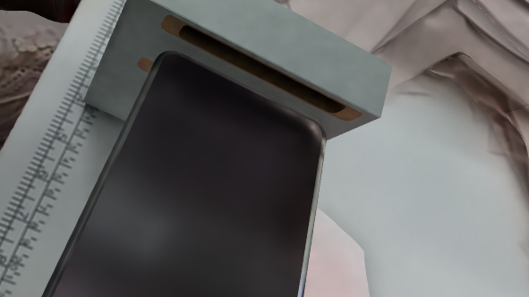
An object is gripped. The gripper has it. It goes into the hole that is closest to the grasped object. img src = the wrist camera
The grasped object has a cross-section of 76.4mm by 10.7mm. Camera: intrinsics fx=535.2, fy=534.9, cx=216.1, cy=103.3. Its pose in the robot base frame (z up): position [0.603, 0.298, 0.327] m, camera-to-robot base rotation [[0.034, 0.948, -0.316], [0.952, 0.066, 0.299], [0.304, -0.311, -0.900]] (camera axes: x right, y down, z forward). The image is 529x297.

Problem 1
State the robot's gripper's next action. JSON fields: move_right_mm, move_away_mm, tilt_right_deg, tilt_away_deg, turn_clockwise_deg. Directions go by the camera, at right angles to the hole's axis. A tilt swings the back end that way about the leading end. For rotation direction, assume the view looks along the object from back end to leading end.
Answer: {"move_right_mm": 4.9, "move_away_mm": -1.0, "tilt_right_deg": -2, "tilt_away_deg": 16, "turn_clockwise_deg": 3}
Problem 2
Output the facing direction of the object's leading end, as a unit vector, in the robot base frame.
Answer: [-0.88, 0.38, -0.28]
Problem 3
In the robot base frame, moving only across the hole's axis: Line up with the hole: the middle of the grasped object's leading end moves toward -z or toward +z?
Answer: +z
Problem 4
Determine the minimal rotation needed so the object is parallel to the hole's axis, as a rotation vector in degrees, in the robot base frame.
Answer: [6, 15, 2]
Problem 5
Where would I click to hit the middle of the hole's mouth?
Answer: (263, 71)
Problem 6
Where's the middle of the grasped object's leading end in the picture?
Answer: (244, 91)
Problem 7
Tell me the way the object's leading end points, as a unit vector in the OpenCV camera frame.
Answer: [0.25, -0.72, 0.65]
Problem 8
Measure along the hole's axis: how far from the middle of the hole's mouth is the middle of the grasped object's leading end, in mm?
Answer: 10.9 mm
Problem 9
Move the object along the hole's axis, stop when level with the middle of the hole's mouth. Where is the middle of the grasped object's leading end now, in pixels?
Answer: (251, 69)
